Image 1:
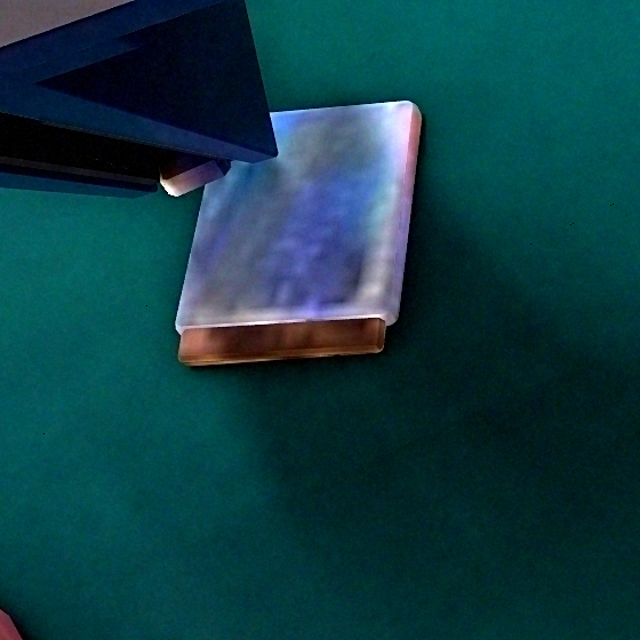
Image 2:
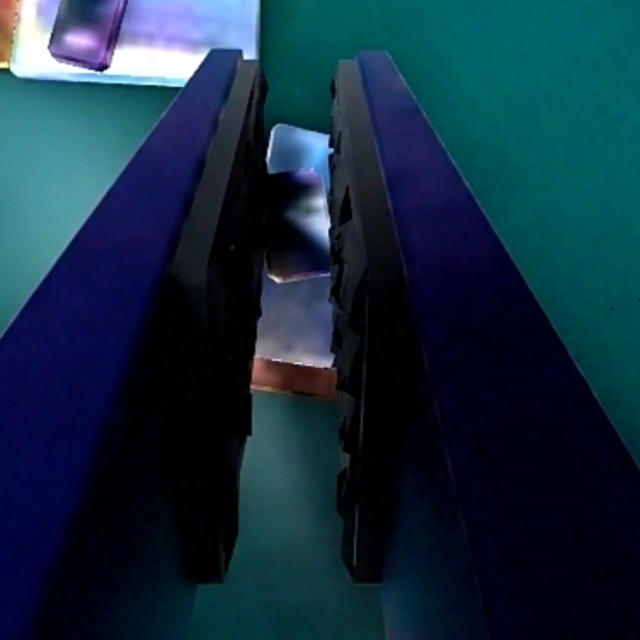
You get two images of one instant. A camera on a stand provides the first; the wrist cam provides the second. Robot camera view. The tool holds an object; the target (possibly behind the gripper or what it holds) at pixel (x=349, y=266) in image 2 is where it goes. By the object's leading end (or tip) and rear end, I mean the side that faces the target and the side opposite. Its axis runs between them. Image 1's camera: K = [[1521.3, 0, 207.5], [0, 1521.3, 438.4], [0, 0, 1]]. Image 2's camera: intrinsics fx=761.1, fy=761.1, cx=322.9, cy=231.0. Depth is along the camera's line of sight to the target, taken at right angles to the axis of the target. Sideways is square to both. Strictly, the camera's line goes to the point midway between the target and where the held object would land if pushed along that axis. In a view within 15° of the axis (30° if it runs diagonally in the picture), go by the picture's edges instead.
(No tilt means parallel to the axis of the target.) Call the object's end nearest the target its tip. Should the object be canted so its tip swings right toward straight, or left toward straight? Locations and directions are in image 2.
Left

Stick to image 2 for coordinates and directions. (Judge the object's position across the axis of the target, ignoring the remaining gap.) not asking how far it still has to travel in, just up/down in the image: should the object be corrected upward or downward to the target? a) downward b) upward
a

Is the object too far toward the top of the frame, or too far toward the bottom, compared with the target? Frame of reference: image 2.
Too far toward the top

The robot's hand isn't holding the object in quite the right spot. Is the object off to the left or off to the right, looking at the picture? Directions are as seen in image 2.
It's off to the left.

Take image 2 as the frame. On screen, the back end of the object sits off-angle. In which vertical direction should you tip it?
Down
